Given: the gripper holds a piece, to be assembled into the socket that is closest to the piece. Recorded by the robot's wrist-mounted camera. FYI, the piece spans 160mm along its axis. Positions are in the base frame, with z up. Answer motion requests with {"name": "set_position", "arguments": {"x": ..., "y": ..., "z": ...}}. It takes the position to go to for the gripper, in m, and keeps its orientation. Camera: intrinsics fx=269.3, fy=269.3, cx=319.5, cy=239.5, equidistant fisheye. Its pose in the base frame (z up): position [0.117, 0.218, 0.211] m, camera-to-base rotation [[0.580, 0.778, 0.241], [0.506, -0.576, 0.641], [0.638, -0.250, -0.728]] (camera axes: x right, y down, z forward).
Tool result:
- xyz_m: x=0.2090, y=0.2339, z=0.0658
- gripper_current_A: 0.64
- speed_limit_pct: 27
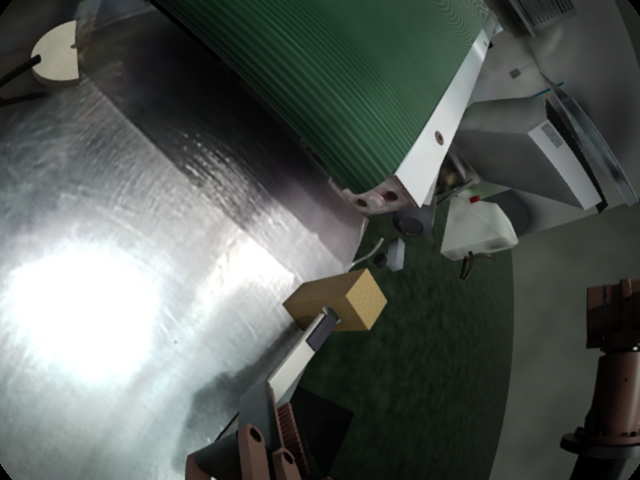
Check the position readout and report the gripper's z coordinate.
0.0658

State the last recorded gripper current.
0.64 A
